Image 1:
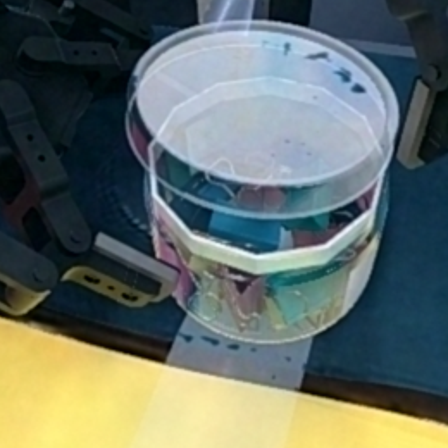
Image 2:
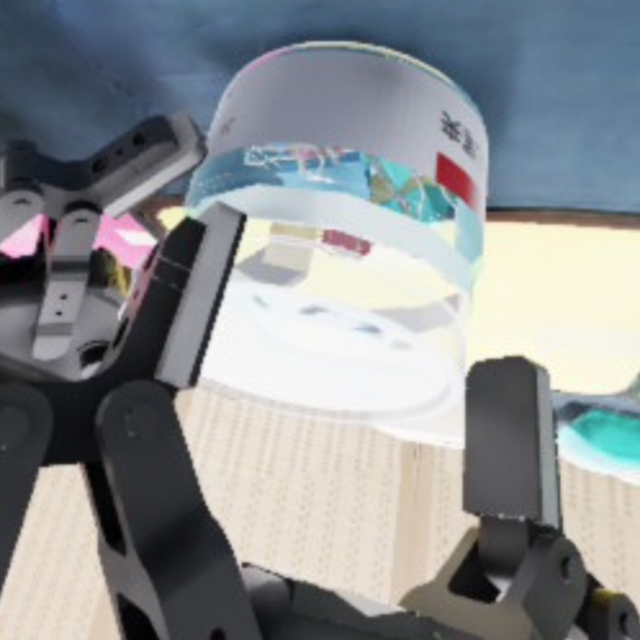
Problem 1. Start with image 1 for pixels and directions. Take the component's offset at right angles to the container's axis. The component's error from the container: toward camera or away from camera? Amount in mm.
Away from camera, 6.7 mm.
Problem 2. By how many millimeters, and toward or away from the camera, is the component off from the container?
6.7 mm away from the camera.
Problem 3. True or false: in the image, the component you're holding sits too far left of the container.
True
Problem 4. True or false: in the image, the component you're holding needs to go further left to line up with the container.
False
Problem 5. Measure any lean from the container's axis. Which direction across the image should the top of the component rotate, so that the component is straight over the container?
Left
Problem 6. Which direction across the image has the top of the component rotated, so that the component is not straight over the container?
Right
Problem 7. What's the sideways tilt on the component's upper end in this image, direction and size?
Right, 5°
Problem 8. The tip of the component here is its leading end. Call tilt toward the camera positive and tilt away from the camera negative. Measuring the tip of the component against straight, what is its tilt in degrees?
+6°
